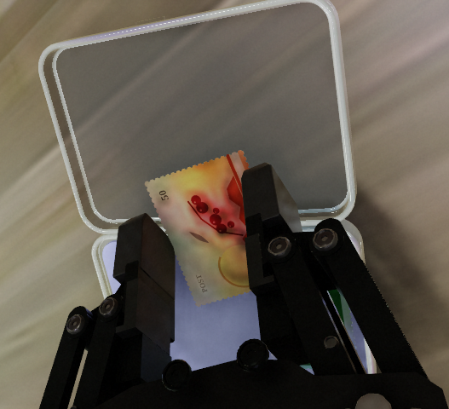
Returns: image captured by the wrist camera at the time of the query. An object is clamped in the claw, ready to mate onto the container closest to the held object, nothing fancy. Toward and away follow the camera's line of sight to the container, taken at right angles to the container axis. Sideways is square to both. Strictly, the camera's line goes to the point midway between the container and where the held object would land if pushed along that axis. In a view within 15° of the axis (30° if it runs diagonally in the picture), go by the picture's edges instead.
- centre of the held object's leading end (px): (219, 230)
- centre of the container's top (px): (208, 229)
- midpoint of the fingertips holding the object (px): (205, 209)
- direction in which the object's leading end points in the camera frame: [0.26, -0.36, 0.90]
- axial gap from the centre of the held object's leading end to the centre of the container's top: 2.4 mm
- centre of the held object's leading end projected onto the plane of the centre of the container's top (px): (221, 226)
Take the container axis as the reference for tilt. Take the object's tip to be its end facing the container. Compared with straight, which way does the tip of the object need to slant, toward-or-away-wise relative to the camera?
Toward the camera
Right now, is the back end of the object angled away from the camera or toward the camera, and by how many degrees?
Toward the camera, 6 degrees
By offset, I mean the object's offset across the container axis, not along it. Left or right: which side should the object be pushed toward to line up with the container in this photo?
left
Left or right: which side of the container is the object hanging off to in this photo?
right
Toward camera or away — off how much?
3.2 mm toward the camera.
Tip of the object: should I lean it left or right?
Right.
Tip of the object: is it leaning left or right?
Left.
